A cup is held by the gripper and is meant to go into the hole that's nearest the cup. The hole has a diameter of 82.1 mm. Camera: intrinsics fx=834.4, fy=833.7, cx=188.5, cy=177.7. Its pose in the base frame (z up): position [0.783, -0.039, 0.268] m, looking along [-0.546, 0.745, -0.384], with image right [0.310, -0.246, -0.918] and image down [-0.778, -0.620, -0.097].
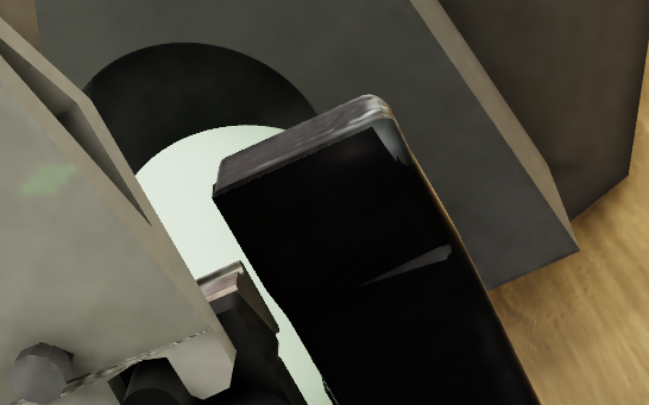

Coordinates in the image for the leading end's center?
(245, 241)

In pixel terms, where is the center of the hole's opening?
(195, 170)

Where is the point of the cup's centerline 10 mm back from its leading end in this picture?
(246, 261)

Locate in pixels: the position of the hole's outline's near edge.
(222, 45)

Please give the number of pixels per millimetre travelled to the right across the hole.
3.3

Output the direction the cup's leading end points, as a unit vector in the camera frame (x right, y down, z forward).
[0.02, -0.51, 0.86]

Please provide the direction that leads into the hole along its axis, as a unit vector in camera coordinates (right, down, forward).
[0.16, -0.52, 0.84]

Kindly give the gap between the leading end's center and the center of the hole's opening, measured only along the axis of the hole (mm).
8.2 mm

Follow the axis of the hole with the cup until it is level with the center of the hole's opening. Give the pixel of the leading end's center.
(248, 225)

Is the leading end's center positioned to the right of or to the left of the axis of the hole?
right

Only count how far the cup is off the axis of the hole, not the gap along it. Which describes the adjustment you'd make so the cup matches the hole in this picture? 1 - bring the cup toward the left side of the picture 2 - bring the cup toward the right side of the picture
1

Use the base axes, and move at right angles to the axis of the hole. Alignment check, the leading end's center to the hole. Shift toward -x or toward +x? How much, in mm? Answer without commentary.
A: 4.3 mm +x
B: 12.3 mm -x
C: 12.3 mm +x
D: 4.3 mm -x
C

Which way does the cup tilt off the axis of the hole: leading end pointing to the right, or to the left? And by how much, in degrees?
left, 8 degrees

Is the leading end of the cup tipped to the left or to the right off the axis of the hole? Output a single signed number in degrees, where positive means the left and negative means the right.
8

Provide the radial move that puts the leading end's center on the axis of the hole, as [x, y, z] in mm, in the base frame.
[12.3, 9.1, 19.5]

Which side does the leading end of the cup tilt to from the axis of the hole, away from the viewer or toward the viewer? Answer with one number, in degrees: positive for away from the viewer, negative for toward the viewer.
3

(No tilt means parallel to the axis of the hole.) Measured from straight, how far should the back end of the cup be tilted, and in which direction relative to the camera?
3°, away from the camera

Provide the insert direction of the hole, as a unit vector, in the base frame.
[0.00, 0.91, -0.42]

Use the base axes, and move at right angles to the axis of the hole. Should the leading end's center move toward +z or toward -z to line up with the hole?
+z

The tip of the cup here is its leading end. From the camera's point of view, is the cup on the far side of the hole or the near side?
The far side

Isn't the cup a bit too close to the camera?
No
